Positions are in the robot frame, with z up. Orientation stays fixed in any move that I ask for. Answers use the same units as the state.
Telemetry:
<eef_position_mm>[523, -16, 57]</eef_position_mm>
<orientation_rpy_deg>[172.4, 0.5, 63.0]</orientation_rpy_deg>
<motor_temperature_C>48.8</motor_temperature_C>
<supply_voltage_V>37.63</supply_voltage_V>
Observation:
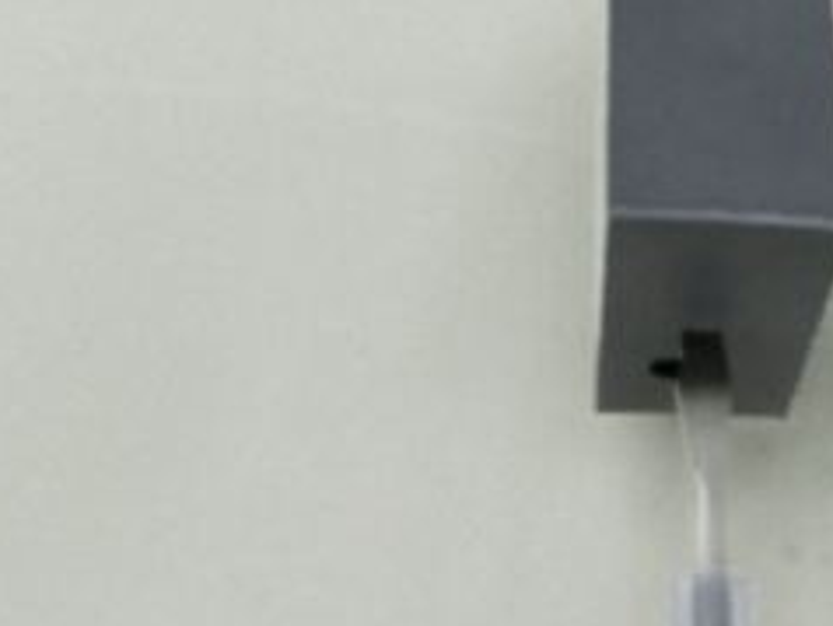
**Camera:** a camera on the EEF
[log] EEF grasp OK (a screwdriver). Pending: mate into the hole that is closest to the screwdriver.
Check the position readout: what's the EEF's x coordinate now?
523 mm
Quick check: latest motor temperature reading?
48.8 C
